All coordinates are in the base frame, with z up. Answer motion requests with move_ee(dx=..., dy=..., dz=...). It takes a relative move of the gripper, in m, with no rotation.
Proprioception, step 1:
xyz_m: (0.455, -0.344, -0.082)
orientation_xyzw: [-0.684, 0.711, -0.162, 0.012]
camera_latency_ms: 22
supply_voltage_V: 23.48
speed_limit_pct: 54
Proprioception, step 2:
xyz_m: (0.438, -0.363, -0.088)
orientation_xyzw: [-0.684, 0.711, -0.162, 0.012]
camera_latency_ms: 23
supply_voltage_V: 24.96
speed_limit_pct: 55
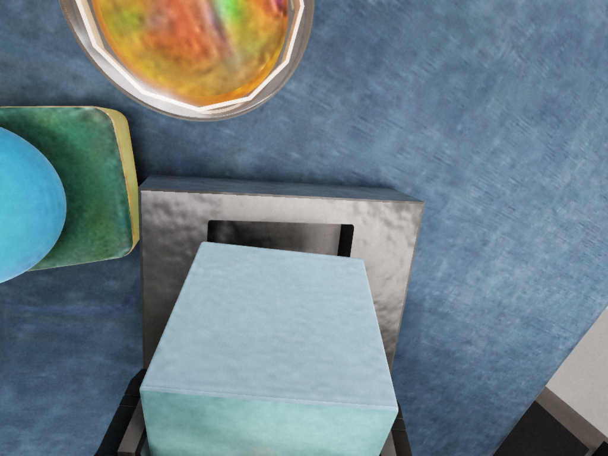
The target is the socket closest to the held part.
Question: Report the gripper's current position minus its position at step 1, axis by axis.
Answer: (-0.017, -0.019, -0.006)
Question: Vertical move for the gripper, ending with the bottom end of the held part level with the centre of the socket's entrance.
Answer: move_ee(dx=0.000, dy=0.000, dz=-0.020)
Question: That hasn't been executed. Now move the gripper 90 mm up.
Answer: move_ee(dx=0.000, dy=0.000, dz=0.090)
